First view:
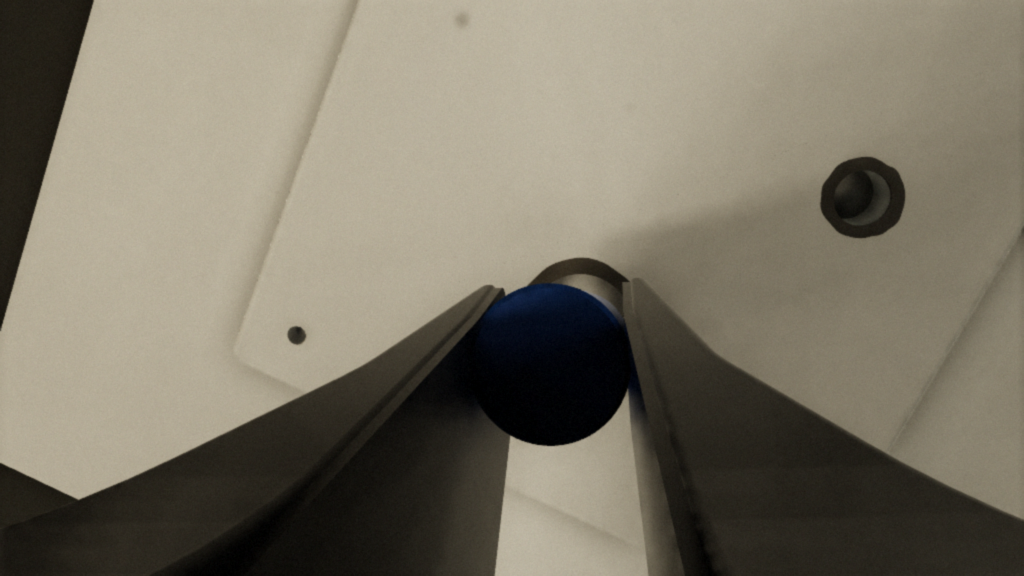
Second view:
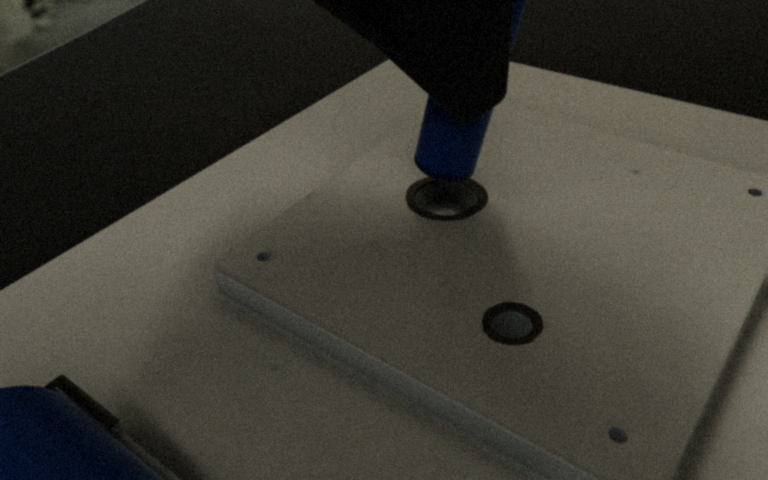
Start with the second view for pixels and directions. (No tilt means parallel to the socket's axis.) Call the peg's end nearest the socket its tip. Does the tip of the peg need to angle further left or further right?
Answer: Further right
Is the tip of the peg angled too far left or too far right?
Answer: Too far left
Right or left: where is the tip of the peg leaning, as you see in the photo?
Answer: left
